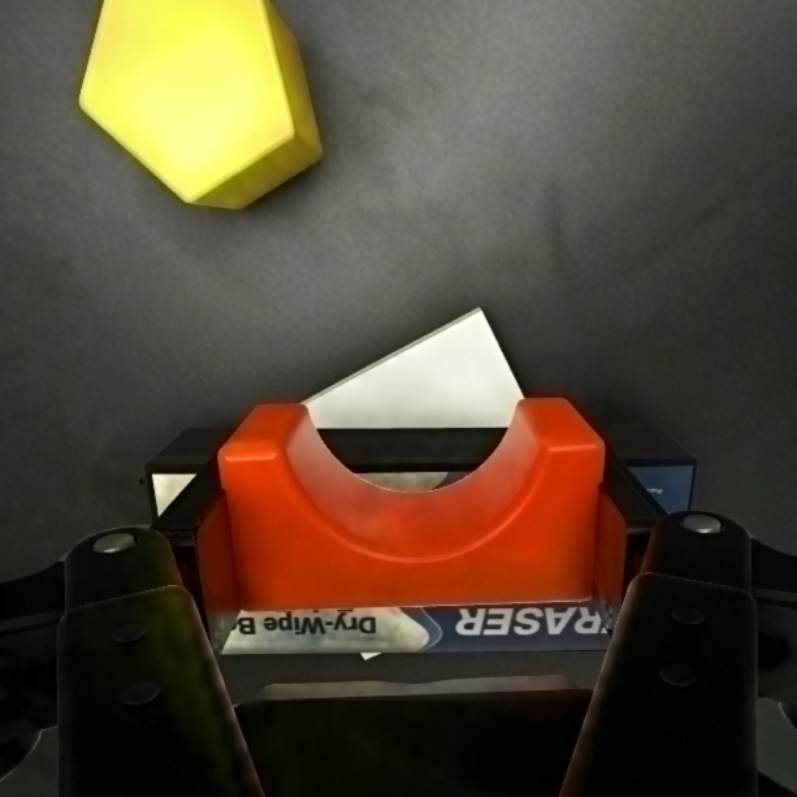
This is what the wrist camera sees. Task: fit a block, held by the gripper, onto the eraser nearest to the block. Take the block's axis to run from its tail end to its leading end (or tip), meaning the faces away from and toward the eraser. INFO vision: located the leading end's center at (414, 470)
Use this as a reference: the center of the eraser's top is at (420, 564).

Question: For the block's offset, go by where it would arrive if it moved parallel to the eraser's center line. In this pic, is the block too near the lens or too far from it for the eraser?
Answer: Too near

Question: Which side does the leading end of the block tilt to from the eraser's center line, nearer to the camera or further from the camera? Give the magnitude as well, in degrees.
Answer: Nearer, 1°

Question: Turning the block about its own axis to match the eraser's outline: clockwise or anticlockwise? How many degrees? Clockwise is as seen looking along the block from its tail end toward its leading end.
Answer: Clockwise, 1°

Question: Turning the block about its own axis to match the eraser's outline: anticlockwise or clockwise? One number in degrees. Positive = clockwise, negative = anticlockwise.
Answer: +1
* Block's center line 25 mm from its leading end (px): (415, 520)
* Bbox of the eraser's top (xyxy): [136, 461, 697, 658]
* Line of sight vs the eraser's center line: 27°
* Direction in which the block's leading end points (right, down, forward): [-0.05, -0.36, 0.93]
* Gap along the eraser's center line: 17.9 mm
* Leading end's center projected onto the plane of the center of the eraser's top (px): (415, 444)
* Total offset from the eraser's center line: 30.0 mm
